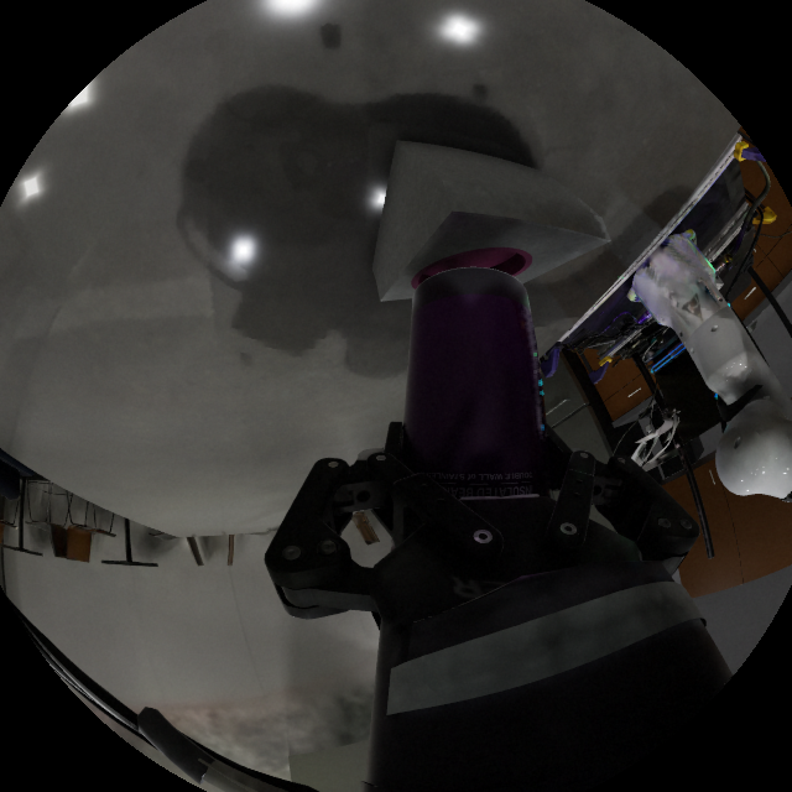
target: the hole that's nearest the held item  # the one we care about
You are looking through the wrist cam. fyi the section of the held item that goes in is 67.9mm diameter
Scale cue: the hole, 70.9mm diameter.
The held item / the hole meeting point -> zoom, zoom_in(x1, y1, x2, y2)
zoom_in(270, 210, 620, 560)
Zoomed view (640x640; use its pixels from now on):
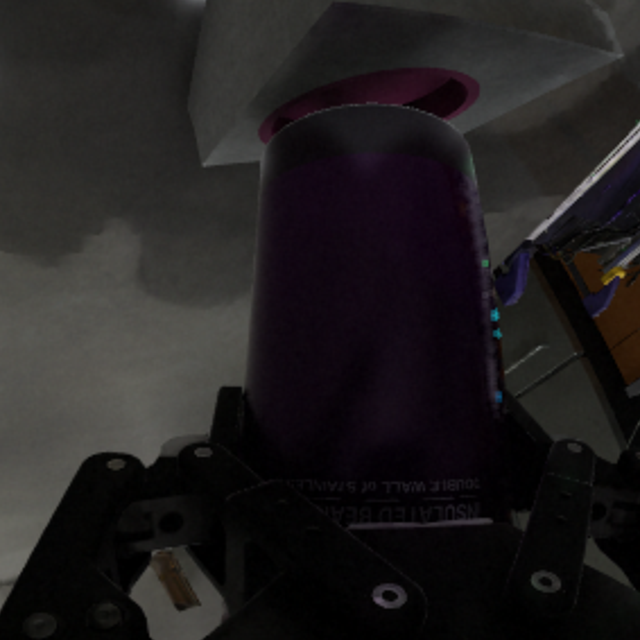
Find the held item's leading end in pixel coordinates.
(366, 159)
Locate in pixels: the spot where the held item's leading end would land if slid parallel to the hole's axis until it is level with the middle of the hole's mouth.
(352, 105)
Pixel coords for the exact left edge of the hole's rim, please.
(273, 138)
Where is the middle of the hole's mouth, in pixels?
(370, 115)
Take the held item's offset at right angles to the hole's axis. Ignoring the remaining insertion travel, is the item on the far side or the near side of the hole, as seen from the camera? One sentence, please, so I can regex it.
It is on the near side.
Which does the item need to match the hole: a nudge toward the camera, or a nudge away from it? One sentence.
It needs a nudge away from the camera.
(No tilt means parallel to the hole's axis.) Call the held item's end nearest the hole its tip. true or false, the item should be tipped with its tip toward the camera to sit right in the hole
true
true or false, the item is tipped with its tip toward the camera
false
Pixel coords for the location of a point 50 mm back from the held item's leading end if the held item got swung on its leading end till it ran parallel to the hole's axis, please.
(398, 313)
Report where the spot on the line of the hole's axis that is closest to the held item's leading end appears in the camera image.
(383, 166)
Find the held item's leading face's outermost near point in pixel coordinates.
(354, 100)
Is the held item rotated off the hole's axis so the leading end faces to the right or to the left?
right
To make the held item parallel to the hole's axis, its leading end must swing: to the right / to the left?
left
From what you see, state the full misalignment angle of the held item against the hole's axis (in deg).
18.1°
